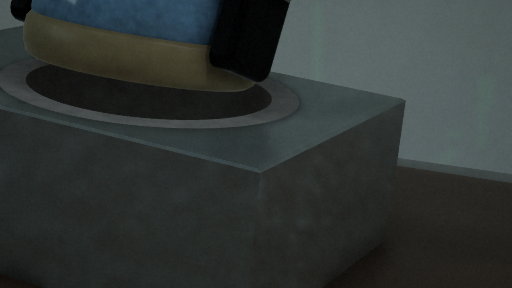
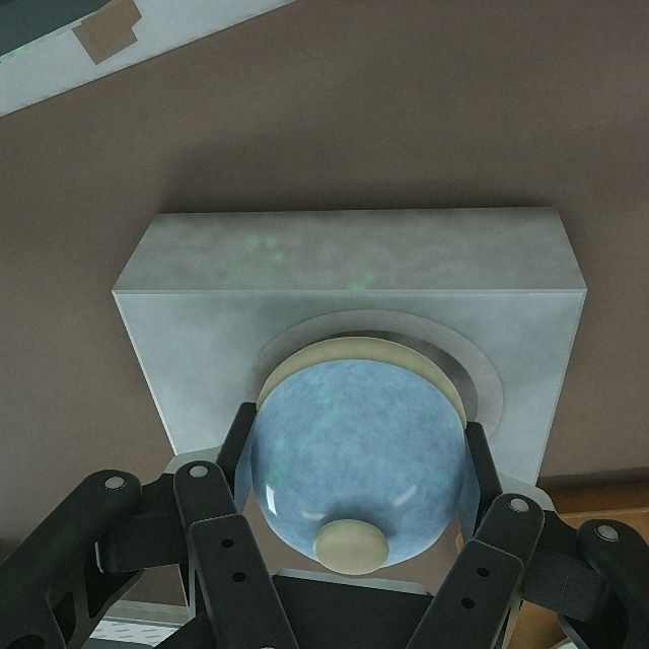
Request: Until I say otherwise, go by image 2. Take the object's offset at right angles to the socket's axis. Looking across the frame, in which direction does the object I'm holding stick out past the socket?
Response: To the left.
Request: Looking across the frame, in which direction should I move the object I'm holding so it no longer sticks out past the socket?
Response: To the right.
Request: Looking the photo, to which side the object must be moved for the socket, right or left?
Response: Right
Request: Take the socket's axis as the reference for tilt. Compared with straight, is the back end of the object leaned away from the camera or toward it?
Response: Toward the camera
